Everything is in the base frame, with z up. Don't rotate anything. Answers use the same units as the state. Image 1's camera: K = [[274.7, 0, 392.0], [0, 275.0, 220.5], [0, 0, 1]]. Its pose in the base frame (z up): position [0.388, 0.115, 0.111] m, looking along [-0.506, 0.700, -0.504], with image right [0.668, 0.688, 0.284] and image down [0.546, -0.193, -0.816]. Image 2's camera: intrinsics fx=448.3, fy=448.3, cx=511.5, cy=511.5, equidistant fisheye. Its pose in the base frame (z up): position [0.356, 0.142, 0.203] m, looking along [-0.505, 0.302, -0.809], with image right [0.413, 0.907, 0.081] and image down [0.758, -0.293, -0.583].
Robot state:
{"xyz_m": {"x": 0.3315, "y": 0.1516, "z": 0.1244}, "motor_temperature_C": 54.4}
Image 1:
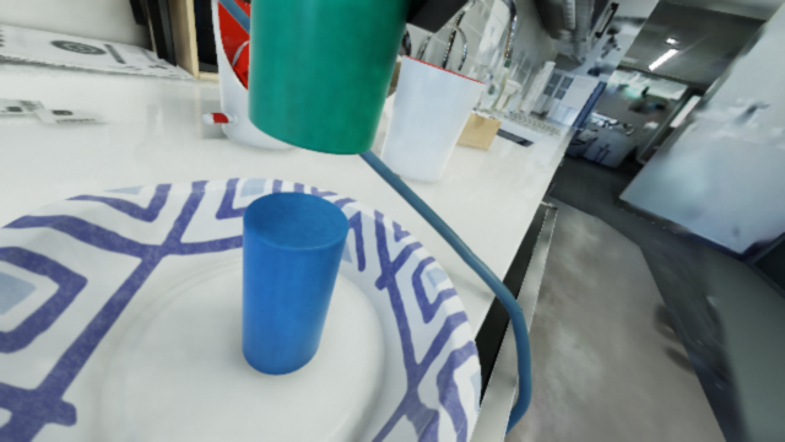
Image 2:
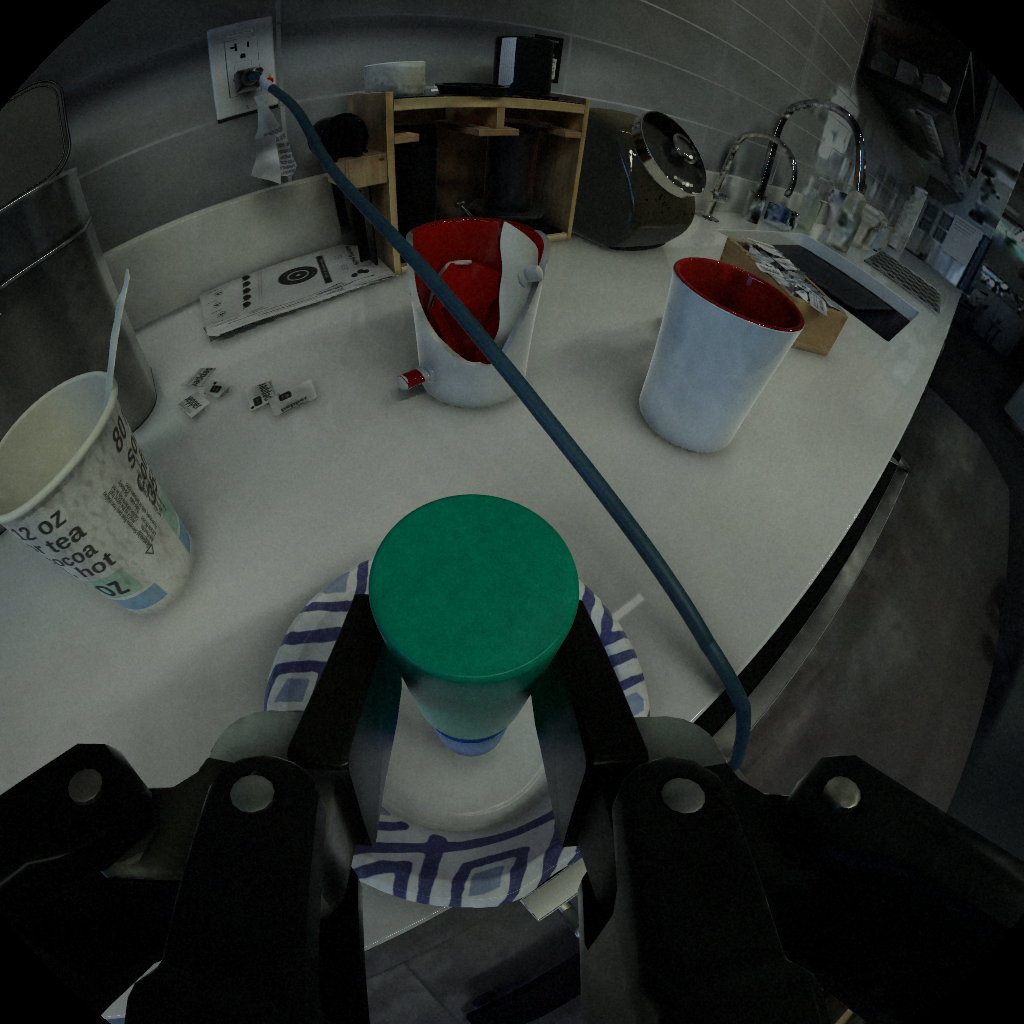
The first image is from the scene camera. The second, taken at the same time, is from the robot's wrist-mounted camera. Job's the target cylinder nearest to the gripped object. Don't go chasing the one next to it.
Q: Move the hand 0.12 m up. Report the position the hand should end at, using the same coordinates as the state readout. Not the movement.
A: {"x": 0.3315, "y": 0.1516, "z": 0.2444}

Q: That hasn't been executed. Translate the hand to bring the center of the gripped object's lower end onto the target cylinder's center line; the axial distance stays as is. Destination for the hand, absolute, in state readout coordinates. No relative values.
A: {"x": 0.3290, "y": 0.1525, "z": 0.1244}
